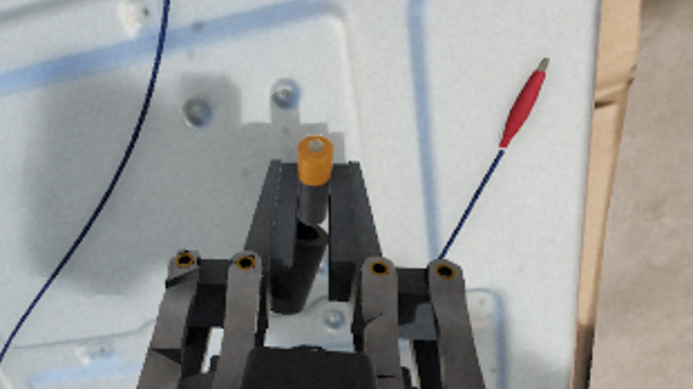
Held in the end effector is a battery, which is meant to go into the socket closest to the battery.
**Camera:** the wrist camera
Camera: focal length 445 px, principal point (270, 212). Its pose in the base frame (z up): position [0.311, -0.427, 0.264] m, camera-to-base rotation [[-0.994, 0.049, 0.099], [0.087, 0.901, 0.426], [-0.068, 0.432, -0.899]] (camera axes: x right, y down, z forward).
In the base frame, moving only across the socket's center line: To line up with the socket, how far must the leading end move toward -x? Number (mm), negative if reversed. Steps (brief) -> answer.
Move to the right ≈ -2.4 mm, along [-0.93, 0.34, 0.15]
Move further from the camera ≈ -10.8 mm, along [-0.14, 0.05, -0.99]
x: -2.4 × -0.93 + -10.8 × -0.14 = 3.7 mm
Final answer: -3.7

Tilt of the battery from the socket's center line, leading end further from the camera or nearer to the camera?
further

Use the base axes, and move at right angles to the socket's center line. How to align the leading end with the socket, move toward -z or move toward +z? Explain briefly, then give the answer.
Move to the right ≈ -2.4 mm, along [-0.93, 0.34, 0.15]
Move further from the camera ≈ -10.8 mm, along [-0.14, 0.05, -0.99]
z: -2.4 × 0.15 + -10.8 × -0.99 = 10.3 mm
Final answer: +z

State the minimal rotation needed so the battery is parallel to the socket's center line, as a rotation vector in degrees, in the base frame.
[31, -11, -15]

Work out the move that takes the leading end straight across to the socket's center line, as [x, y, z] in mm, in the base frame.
[3.8, -1.4, 10.3]

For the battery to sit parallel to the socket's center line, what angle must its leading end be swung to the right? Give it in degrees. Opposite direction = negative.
-9

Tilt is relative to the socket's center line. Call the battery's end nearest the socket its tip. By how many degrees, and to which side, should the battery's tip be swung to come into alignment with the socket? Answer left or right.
9 degrees, left

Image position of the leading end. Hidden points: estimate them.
(312, 214)

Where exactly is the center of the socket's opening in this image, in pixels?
(301, 230)

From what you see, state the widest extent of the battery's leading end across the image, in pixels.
29

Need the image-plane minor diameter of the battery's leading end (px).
25

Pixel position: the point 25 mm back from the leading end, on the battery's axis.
(313, 183)

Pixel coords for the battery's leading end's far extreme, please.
(315, 202)

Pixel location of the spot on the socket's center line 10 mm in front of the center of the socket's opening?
(308, 211)

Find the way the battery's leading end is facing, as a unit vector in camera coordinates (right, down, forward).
[0.06, 0.54, 0.84]

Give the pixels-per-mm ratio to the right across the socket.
2.2

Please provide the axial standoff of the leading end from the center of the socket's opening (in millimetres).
4.6

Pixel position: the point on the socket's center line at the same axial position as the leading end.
(304, 222)

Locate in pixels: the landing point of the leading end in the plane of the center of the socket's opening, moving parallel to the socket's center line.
(309, 222)

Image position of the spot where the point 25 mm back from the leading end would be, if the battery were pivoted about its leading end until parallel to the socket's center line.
(329, 167)
